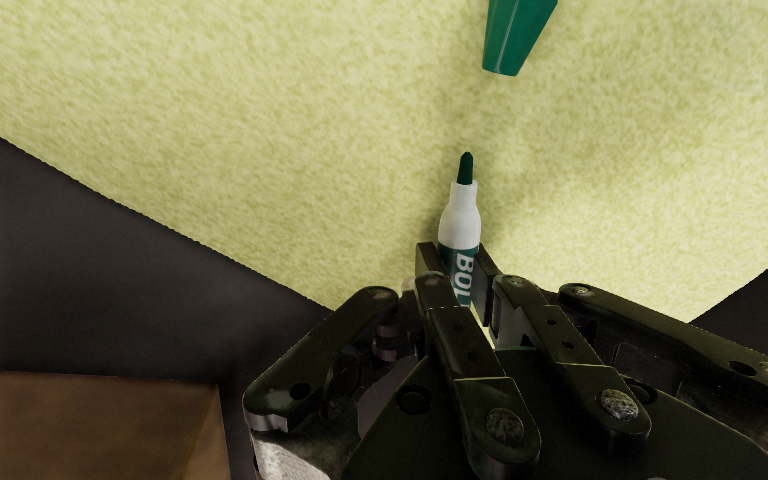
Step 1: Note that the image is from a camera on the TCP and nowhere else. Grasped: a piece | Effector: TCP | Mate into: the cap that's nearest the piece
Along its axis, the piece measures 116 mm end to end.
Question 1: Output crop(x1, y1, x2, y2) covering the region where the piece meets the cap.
crop(350, 10, 590, 250)
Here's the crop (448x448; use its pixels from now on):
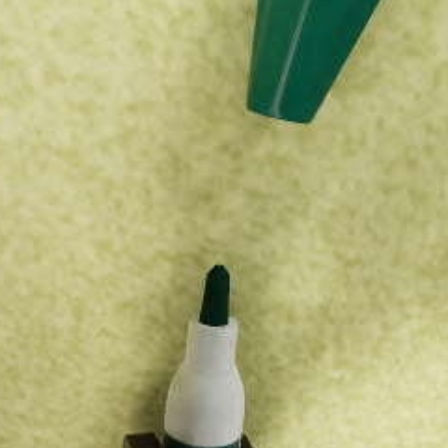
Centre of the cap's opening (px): (277, 116)
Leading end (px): (219, 265)
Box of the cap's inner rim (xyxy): [248, 108, 307, 123]
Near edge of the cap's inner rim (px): (277, 118)
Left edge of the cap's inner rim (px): (248, 109)
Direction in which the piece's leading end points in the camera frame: [0.00, -0.88, -0.47]
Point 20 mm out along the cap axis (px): (243, 223)
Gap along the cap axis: 2.9 cm
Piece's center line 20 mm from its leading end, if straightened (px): (192, 353)
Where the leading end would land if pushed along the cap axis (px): (266, 114)
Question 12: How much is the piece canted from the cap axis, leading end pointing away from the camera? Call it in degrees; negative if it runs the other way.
1
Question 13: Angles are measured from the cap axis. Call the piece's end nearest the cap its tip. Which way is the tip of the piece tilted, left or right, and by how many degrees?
Left, 11 degrees
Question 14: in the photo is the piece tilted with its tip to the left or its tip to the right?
left
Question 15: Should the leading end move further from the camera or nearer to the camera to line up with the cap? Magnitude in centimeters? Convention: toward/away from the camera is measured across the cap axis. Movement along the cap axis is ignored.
Hard to tell from this view: somewhere between 0.0 cm and 1.6 cm further. I'd look again from closer, or from another side.
